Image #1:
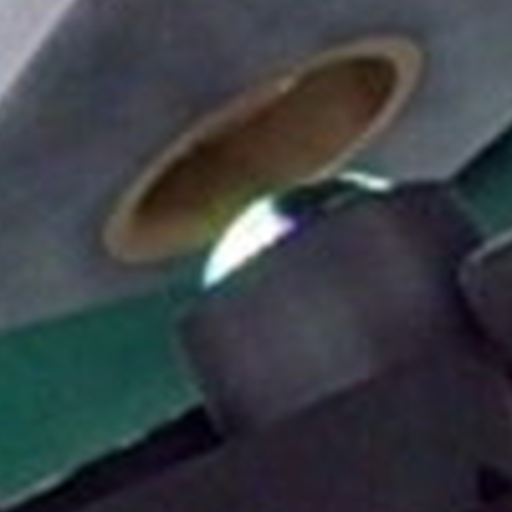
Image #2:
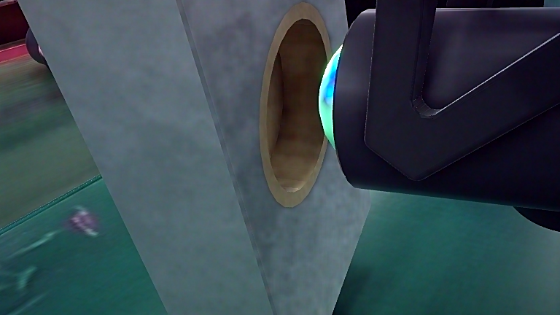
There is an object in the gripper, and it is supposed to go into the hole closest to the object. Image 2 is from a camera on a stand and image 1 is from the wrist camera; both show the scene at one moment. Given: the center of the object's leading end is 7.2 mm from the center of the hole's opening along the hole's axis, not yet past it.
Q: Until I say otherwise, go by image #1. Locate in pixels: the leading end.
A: [278, 200]
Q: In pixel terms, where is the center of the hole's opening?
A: [266, 156]
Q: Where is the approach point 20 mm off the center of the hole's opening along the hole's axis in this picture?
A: [341, 271]
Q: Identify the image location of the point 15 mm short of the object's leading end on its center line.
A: [329, 292]
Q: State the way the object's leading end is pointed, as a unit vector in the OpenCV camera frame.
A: [-0.44, -0.85, 0.28]
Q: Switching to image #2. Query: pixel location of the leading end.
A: [325, 97]
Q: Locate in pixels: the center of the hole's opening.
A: [301, 106]
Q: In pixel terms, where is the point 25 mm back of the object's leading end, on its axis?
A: [422, 103]
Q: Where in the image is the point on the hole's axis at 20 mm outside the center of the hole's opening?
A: [376, 112]
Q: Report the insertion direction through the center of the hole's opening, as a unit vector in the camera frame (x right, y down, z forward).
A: [-0.92, -0.10, 0.37]
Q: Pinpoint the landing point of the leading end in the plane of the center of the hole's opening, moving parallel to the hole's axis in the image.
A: [299, 96]
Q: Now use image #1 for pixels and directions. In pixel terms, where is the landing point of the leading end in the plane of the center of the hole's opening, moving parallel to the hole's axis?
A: [251, 158]
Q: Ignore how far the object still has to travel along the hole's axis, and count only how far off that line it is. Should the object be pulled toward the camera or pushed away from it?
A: pushed
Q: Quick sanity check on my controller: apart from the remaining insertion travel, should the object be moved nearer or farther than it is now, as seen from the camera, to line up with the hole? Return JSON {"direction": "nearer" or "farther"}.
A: {"direction": "farther"}
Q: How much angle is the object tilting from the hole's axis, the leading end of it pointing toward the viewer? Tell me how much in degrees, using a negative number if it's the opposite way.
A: -1
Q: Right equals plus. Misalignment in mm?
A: -2.0 mm
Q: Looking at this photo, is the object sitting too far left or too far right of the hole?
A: It's sitting too far left.
